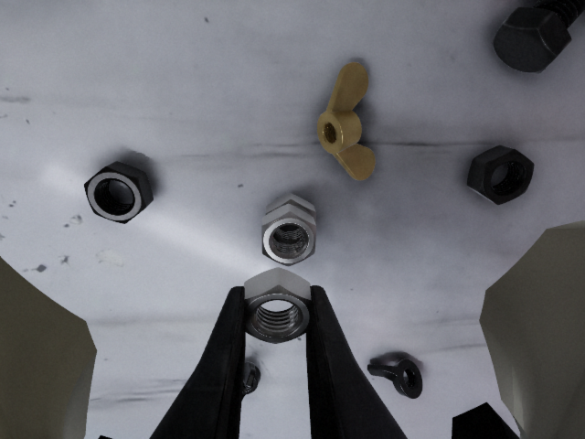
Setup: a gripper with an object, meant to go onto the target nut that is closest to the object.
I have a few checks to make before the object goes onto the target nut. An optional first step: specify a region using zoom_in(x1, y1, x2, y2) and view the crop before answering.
zoom_in(190, 200, 370, 380)
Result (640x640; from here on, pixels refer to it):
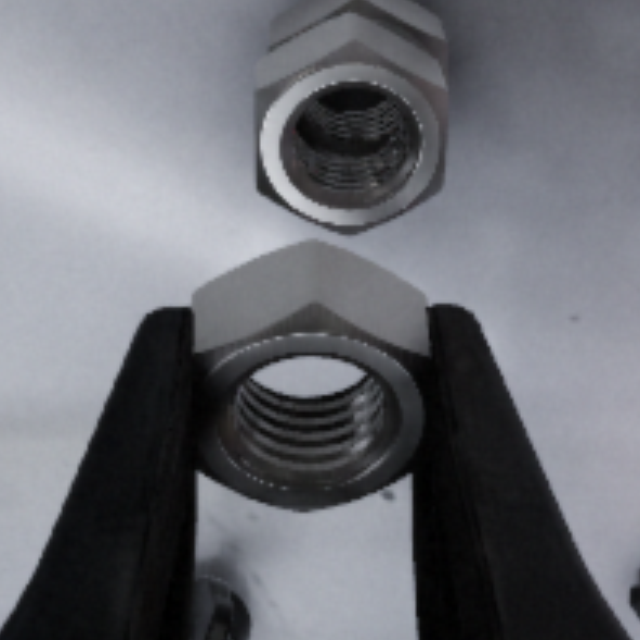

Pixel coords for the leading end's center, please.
(308, 336)

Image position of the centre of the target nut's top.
(350, 146)

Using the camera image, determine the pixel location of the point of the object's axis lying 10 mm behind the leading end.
(309, 407)

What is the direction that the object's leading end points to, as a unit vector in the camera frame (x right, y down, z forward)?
[-0.05, -0.47, 0.88]

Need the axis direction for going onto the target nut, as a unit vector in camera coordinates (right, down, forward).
[-0.06, -0.38, 0.92]

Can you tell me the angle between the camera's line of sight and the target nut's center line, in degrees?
26.6 degrees

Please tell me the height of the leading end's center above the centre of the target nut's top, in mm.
26.5 mm

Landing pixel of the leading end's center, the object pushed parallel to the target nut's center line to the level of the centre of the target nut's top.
(304, 208)

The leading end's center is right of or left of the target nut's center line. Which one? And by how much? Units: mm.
Left, 6.1 mm

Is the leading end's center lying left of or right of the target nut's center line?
Left

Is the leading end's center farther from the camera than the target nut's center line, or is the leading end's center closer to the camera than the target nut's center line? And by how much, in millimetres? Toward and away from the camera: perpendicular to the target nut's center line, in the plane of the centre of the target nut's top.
Farther, 8.1 mm

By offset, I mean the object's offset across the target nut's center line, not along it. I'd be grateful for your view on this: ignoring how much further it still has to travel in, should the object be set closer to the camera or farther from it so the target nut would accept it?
closer

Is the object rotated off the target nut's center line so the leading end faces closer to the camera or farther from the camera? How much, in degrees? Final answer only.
Closer, 5.6 degrees

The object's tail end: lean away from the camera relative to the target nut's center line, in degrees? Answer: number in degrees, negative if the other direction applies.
5.6

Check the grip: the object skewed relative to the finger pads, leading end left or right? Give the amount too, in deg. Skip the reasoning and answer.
Left, 0.4 degrees

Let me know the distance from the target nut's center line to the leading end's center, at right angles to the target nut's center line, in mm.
10.2 mm
